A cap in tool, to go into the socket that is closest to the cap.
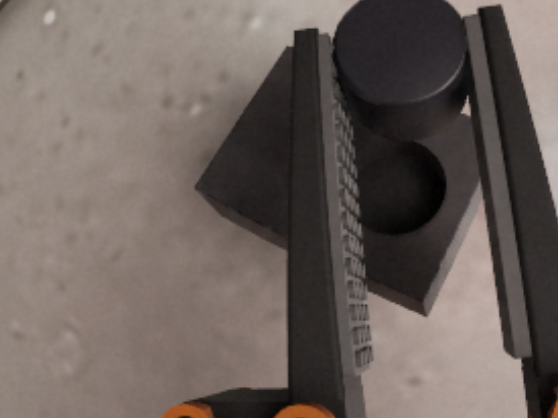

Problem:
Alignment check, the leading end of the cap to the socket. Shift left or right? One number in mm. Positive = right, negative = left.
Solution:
-8
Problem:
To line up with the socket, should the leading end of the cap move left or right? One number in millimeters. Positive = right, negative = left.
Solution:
-8
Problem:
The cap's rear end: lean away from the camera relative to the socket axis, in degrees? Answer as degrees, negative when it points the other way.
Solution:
-4
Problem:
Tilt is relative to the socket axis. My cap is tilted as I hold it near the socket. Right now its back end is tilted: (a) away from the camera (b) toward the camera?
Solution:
b
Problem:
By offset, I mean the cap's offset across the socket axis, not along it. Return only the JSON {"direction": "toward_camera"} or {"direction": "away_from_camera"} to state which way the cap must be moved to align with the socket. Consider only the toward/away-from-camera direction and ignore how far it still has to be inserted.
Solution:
{"direction": "toward_camera"}
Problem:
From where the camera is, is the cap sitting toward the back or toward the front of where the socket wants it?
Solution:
back
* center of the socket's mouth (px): x=393, y=184
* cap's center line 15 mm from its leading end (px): x=401, y=50
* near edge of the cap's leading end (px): x=419, y=141
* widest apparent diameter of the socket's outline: 105 px
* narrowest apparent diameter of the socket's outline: 96 px
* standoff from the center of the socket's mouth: 36 mm
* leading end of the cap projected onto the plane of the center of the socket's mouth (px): x=417, y=152
